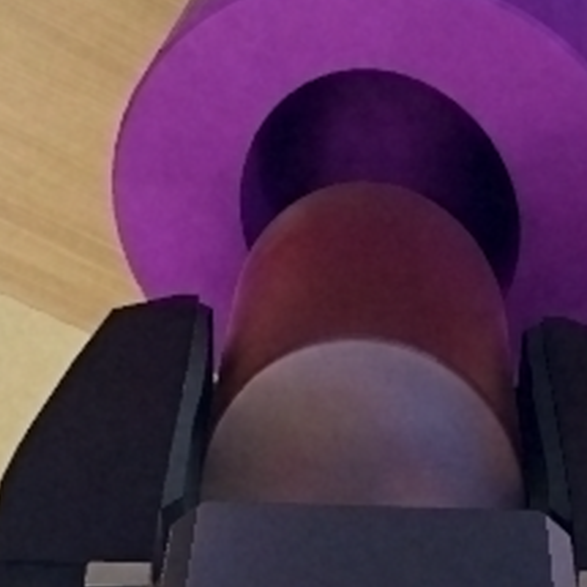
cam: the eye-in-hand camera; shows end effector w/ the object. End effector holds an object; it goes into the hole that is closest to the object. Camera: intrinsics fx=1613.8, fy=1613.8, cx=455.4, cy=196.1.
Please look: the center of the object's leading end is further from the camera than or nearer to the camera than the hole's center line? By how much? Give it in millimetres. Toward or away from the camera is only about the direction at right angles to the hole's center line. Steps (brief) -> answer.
Leading end at [370, 334], hole at [379, 225]
Gap along the axis ≈ 4.9 mm
Pushed straight in, it lands at [376, 313]
Its miss has a component of 85.5 px further from the camera
Scale that way ≈ 6.56 px/mm
Offset = 85.5 / 6.56 = 13.0 mm
Answer: Further, 13.0 mm

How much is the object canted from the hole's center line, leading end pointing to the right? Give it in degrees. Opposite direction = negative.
-6

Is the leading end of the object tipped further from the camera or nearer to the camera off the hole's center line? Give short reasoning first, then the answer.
If it were straight, the object would be seen about 36° from end-on
It's seen about 28° from end-on
Its rear end leans 36 - 28 = 8° nearer to the camera, so its leading end points further from the camera
Answer: Further
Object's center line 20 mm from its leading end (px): [367, 417]
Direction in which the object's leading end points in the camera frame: [-0.03, -0.40, 0.92]
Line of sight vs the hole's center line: 33 deg
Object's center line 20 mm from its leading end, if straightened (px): [343, 434]
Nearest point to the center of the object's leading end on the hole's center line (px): [373, 246]
